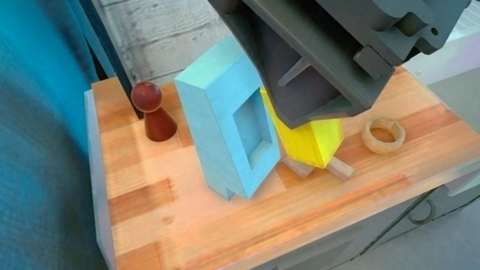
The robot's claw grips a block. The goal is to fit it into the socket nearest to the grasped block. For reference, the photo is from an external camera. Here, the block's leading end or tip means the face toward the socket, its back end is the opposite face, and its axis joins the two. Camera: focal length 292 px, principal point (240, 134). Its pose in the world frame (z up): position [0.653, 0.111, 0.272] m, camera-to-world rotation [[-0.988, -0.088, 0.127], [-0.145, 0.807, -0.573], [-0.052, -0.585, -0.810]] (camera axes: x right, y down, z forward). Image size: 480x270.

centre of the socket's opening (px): (255, 131)
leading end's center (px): (287, 112)
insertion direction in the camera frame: [-0.77, -0.32, 0.56]
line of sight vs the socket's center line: 59 degrees
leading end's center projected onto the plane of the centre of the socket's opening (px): (252, 101)
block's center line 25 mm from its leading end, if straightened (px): (322, 124)
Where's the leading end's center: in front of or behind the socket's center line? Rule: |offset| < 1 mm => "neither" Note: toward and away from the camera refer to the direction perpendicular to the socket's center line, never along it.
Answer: in front
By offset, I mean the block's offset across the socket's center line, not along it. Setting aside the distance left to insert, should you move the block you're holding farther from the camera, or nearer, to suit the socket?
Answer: Farther
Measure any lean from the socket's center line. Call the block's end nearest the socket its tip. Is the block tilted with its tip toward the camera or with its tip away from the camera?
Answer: It's tilted 8° with its tip away from the camera.
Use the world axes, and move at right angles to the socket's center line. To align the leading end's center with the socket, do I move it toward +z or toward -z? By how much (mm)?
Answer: -z, 25 mm
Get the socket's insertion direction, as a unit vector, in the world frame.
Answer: [0.86, -0.47, -0.22]
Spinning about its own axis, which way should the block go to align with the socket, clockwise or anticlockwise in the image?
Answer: It should go clockwise.
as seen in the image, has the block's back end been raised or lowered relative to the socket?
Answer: it's been raised.
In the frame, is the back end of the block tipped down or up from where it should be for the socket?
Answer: up
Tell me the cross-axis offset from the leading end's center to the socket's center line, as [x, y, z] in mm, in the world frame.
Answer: [-2.3, 7.6, -24.7]
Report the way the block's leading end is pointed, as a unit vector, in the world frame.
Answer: [0.80, -0.46, -0.38]
